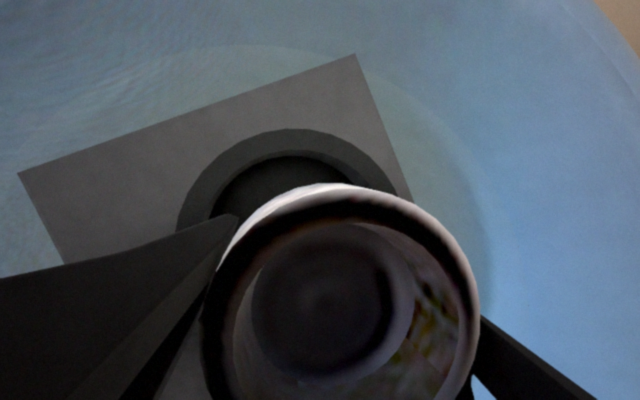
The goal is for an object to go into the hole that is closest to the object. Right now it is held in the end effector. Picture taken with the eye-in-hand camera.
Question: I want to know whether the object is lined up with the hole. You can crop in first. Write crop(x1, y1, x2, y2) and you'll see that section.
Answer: crop(180, 10, 570, 400)
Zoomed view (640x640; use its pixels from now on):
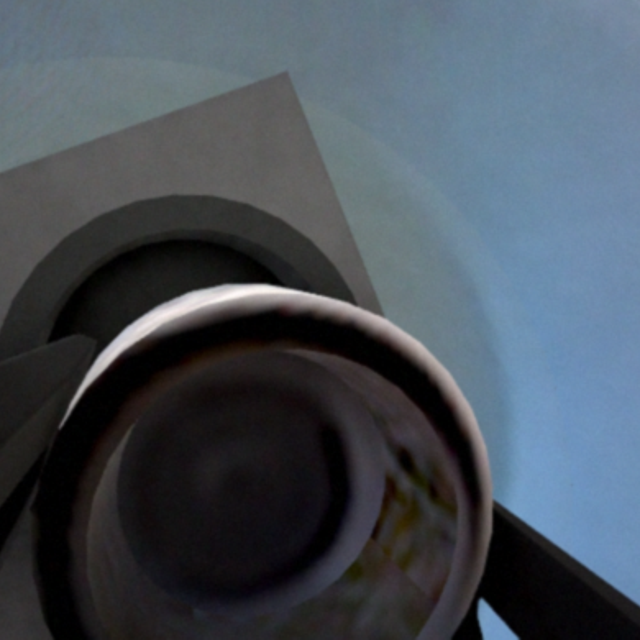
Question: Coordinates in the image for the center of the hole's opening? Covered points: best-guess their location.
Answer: [196, 387]
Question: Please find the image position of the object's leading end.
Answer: [246, 464]
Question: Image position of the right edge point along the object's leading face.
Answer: [415, 457]
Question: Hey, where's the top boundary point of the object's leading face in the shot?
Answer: [248, 282]
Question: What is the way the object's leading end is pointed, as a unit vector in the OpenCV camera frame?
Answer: [-0.15, -0.06, 0.99]
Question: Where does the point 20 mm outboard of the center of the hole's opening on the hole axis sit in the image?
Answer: [217, 409]
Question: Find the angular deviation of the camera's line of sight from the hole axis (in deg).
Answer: 12°
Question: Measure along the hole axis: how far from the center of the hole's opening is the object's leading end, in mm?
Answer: Can't tell exactly when looking along the axis: about 7 to 18 mm. A look from the side would settle it.
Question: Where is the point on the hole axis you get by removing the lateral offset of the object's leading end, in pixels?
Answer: [210, 401]
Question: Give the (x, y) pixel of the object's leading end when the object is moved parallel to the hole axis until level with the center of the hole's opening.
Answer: [227, 440]
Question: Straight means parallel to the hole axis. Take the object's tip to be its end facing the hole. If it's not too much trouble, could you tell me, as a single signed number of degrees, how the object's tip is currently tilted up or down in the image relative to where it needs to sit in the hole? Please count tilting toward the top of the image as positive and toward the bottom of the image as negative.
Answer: +3°
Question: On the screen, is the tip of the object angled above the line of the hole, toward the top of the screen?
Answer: Yes
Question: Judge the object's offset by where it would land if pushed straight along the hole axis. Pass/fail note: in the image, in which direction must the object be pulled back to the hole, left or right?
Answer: Left
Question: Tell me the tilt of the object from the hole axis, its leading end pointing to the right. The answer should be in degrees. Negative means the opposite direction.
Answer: 3
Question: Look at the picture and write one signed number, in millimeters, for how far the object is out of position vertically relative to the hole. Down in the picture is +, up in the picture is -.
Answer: +10 mm
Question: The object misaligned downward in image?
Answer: Yes
